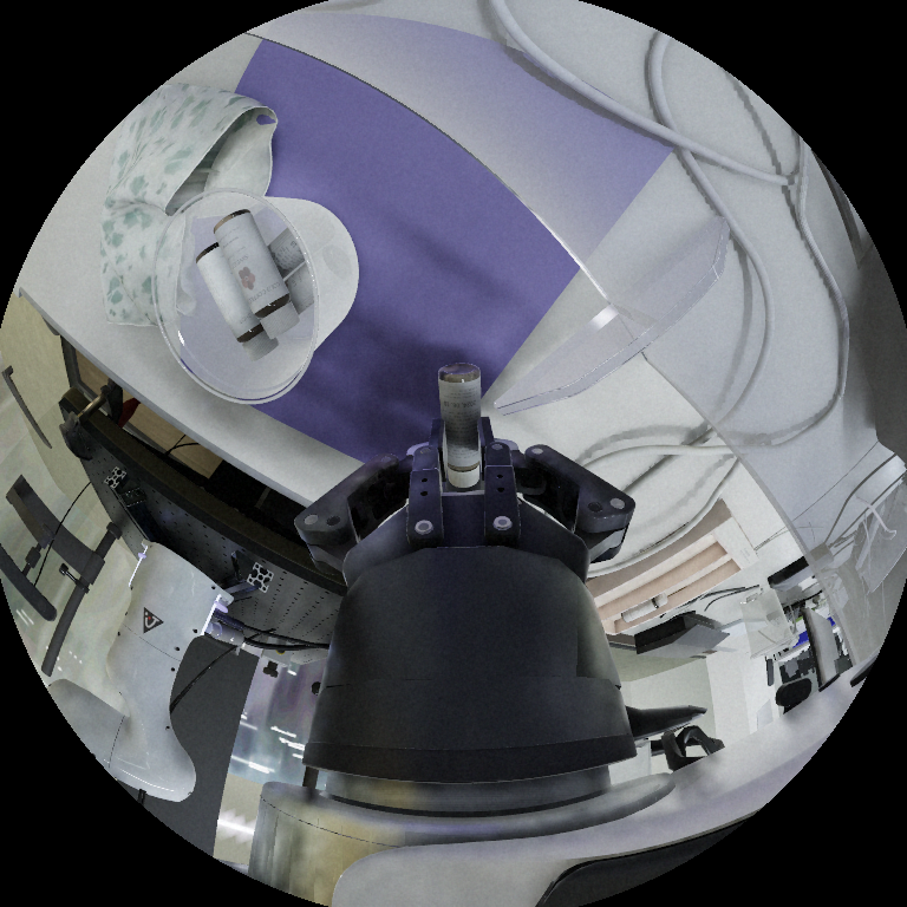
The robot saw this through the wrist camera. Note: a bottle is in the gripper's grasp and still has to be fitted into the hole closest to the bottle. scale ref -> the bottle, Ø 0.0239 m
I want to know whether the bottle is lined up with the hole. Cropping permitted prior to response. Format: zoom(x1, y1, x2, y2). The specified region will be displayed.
zoom(390, 360, 580, 550)
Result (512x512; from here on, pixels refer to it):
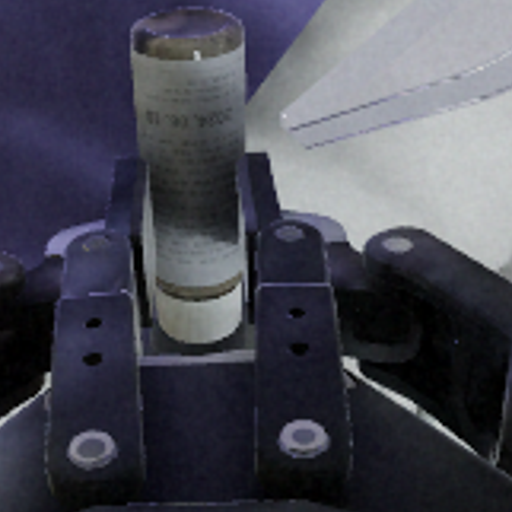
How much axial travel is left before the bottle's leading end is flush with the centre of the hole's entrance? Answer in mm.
5.4 mm
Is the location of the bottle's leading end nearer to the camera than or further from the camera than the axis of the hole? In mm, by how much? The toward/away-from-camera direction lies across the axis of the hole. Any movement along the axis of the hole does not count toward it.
further, 0.6 mm
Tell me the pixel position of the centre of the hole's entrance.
(198, 334)
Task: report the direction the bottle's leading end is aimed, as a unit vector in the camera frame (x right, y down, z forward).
[0.05, 0.83, 0.56]
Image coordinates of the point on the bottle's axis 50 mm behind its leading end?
(192, 141)
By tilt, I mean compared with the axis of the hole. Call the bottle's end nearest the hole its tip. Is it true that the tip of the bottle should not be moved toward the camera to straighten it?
Yes
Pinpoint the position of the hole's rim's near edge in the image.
(199, 371)
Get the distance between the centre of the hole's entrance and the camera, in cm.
22.5 cm
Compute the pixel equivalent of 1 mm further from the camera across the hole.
2.8
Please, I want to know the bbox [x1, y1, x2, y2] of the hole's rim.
[150, 301, 246, 371]
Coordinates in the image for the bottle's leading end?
(199, 318)
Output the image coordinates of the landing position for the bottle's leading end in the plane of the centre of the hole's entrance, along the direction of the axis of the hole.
(200, 333)
